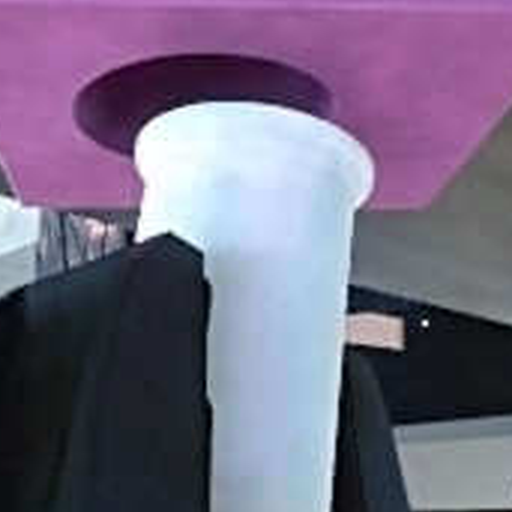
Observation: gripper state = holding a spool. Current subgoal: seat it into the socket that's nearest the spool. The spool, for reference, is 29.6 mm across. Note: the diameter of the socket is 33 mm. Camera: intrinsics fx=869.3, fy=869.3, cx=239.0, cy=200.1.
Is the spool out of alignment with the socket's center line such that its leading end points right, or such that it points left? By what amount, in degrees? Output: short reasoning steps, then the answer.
Leading end at (254, 162)
30 mm back along its center line: (222, 402)
If it were straight, that would be at (262, 407)
The difference has a component of 39.7 px left
At about 8.92 px/mm, that's 39.7 / 8.92 = 4.5 mm
Its rear end leans asin(4.5 / 30) = 9° that way, so its leading end points right
=> 9 deg right

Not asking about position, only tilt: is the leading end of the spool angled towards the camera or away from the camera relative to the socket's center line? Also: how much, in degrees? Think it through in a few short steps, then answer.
If it were straight, the spool would be seen about 68° from end-on
It's seen about 63° from end-on
Its rear end leans 68 - 63 = 5° towards the camera, so its leading end points away from the camera
=> 5 deg away

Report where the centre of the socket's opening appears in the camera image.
(205, 118)

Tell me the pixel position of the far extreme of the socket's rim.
(209, 166)

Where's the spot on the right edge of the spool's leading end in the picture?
(372, 175)

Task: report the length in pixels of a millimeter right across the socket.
7.9

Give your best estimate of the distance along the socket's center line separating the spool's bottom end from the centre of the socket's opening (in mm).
5.9

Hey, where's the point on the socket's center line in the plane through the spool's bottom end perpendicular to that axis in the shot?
(206, 161)

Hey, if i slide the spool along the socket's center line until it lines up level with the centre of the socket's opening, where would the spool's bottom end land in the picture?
(252, 119)
